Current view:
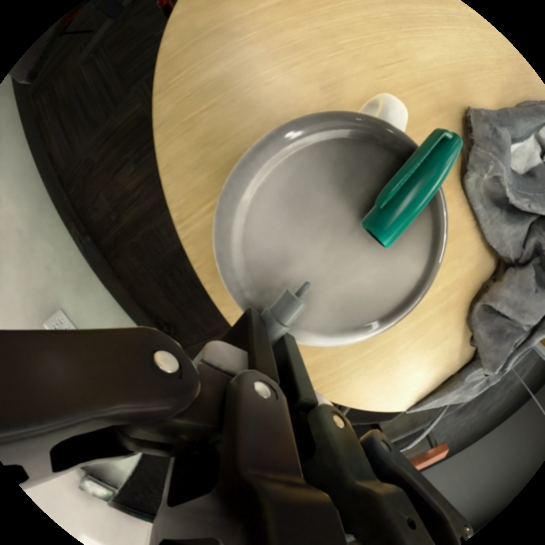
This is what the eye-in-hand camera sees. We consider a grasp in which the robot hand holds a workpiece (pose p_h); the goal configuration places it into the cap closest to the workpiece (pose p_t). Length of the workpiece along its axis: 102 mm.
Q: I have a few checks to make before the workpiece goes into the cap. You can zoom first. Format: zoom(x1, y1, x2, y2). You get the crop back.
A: zoom(240, 160, 440, 360)
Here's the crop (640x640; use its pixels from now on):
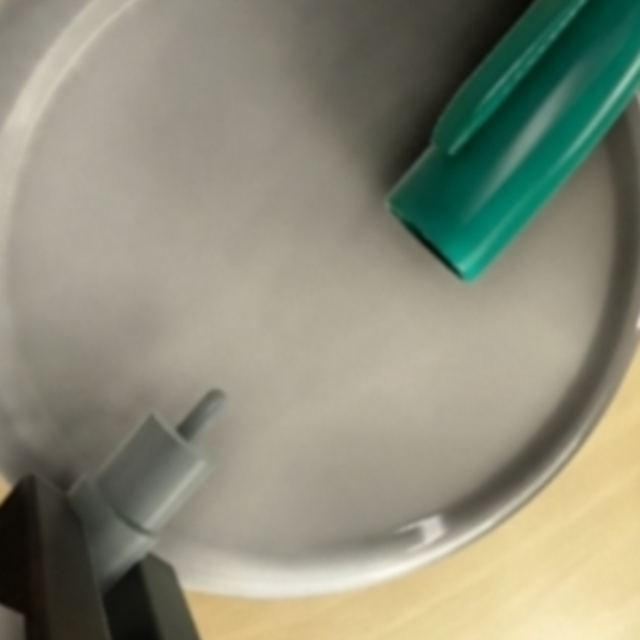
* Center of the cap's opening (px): (426, 243)
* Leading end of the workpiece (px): (224, 391)
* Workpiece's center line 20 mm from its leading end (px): (107, 525)
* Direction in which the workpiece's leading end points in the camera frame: [0.63, -0.76, -0.15]
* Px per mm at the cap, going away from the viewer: 0.8
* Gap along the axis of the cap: 26.4 mm
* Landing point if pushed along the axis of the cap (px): (393, 210)
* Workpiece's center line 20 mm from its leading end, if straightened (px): (107, 508)
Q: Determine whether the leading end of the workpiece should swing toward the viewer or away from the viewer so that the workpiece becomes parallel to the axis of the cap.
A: Toward
